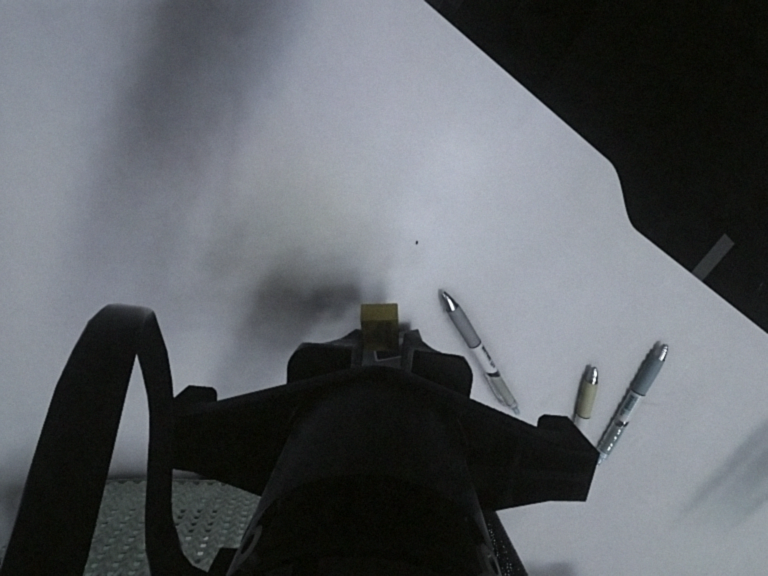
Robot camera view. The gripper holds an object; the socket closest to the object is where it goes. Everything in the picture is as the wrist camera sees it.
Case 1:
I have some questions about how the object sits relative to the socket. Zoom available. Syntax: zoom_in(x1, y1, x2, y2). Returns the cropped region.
zoom_in(280, 280, 440, 440)
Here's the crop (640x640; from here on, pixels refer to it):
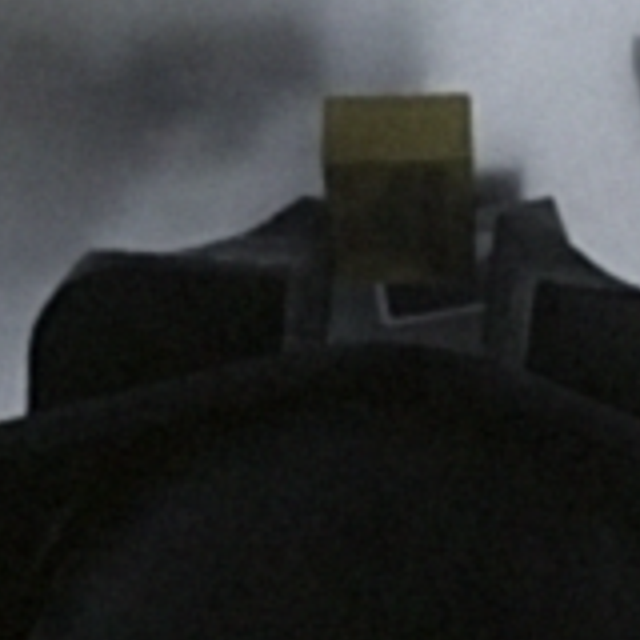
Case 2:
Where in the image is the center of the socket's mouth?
(450, 275)
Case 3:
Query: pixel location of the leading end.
(406, 251)
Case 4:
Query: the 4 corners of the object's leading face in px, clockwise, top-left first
(340, 221), (470, 216), (475, 282), (339, 288)
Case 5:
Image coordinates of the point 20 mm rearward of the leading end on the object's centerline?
(401, 177)
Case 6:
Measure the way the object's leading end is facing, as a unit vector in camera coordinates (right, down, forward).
[0.03, 0.68, 0.73]
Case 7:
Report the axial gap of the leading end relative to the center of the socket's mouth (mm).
17.9 mm
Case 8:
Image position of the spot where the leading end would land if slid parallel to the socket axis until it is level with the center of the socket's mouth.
(410, 323)
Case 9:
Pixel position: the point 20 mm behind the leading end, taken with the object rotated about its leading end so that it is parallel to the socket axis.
(400, 161)
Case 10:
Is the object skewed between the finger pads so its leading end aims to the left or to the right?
right
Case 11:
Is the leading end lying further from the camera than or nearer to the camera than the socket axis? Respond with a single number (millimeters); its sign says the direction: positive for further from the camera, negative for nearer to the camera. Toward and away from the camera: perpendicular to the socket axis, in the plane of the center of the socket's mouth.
-10.2
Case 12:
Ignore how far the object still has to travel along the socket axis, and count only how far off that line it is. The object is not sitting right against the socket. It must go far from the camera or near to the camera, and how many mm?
Far from the camera, by 10.2 mm.
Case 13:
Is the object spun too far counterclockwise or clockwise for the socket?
Clockwise
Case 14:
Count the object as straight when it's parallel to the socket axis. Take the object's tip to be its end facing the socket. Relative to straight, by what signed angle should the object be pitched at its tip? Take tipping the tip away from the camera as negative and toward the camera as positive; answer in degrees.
+9°
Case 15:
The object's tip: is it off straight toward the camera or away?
Away, by 9°.
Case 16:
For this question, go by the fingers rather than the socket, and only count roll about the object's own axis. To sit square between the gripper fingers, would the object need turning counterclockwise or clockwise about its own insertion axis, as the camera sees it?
Clockwise
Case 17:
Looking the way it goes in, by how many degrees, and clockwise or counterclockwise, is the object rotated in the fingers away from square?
It's rotated 5° counterclockwise away from square.
